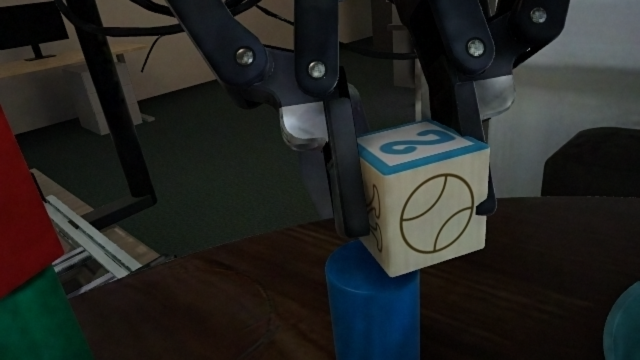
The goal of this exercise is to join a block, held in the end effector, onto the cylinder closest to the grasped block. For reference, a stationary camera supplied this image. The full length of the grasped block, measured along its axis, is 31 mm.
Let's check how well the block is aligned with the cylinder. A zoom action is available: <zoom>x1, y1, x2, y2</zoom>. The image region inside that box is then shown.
<zoom>230, 20, 540, 330</zoom>
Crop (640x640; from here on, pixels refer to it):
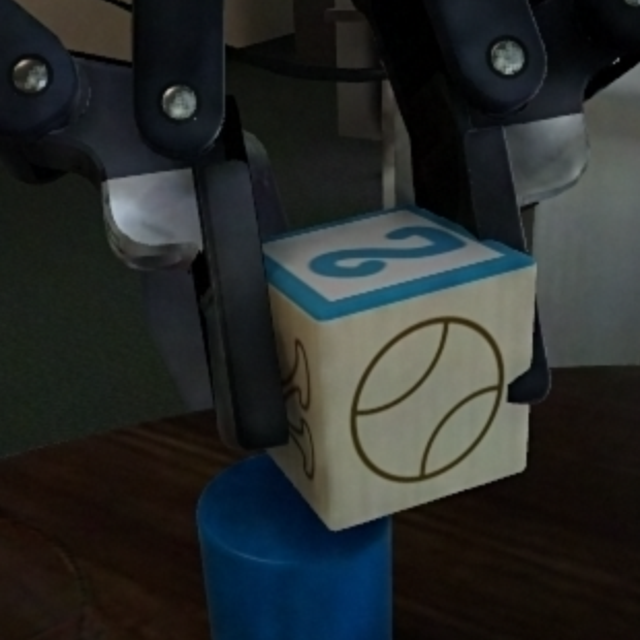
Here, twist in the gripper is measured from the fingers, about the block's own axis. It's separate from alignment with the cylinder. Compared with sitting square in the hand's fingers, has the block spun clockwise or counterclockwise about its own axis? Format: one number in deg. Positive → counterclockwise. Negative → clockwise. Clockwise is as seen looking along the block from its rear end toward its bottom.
12
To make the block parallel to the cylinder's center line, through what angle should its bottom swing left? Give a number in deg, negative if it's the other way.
0
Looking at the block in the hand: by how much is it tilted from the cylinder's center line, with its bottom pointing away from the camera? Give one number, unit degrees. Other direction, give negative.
-1
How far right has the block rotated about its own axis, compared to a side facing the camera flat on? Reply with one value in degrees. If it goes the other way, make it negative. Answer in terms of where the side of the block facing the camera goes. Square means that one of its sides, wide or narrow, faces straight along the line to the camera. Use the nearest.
29
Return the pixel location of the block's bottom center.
(377, 450)
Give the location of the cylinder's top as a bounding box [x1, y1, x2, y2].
[196, 447, 389, 565]
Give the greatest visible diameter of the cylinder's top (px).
193
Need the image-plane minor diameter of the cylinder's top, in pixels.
117
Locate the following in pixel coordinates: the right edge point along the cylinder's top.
(390, 499)
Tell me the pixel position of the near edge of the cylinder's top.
(289, 566)
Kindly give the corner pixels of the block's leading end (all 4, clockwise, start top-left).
(243, 430), (413, 382), (532, 472), (331, 537)
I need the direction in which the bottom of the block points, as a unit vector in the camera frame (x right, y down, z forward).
[0.11, 0.90, 0.42]
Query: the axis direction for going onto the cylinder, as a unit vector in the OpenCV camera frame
[0.11, 0.89, 0.44]
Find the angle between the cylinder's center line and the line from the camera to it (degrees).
53
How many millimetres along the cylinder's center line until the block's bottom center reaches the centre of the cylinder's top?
8.2 mm
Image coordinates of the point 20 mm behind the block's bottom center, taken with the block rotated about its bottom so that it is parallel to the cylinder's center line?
(376, 327)
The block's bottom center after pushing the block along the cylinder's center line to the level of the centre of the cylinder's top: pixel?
(378, 496)
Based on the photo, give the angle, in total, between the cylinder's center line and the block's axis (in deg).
1
